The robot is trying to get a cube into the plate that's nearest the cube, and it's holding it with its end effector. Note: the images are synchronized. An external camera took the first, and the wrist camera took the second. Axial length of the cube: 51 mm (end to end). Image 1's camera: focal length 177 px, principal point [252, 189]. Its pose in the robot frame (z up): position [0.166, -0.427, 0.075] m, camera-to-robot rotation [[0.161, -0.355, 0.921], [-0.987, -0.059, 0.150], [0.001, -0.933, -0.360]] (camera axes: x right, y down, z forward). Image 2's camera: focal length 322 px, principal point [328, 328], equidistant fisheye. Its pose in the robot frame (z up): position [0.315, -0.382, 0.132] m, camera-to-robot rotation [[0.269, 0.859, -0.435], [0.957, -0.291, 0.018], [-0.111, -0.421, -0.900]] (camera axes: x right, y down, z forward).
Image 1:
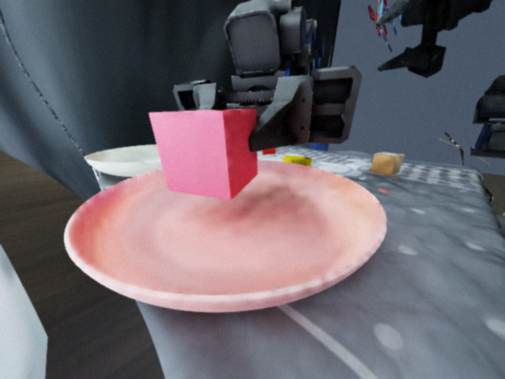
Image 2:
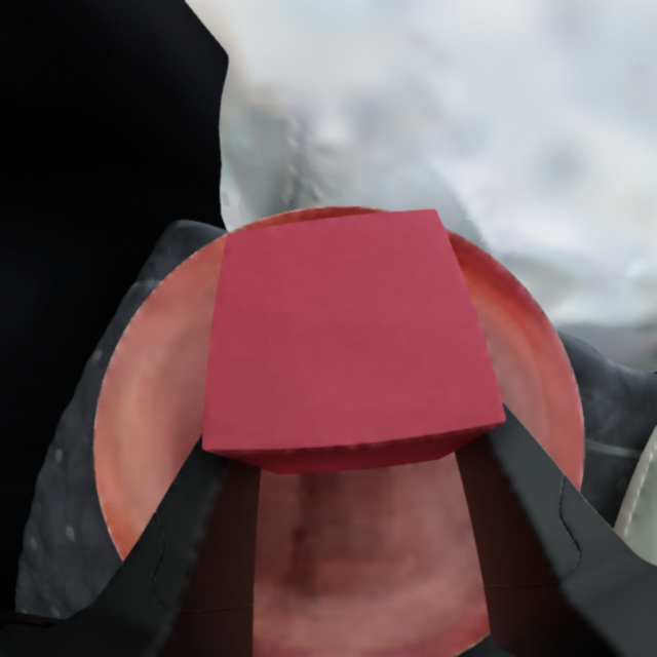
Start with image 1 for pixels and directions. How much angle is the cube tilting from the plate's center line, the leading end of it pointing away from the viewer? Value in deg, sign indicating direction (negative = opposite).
3
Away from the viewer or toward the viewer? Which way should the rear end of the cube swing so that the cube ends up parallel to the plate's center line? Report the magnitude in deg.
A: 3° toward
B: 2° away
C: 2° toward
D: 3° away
D
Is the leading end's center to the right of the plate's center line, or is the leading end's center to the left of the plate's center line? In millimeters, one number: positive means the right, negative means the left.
-15.2
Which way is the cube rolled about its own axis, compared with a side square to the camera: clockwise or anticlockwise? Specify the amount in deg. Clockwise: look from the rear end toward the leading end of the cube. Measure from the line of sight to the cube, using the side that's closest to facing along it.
34° clockwise
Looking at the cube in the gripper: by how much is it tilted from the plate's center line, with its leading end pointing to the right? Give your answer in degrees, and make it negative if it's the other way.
2
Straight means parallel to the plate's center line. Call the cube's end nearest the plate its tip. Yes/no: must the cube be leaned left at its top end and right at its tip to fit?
no
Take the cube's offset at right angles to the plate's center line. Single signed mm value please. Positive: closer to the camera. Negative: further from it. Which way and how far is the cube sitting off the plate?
1.9
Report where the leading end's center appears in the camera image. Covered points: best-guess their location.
[217, 181]
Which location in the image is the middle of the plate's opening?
[236, 184]
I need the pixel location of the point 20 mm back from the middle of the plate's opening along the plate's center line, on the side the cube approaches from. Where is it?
[235, 159]
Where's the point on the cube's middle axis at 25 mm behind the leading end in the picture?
[213, 149]
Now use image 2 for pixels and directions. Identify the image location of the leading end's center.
[351, 393]
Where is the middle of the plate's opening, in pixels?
[317, 426]
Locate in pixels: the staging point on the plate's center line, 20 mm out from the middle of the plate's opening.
[306, 416]
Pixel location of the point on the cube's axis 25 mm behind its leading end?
[347, 363]
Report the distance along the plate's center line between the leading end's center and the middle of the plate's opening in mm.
3.5 mm
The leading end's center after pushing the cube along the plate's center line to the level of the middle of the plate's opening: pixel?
[352, 395]
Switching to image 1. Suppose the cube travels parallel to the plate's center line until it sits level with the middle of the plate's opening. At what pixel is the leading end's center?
[217, 186]
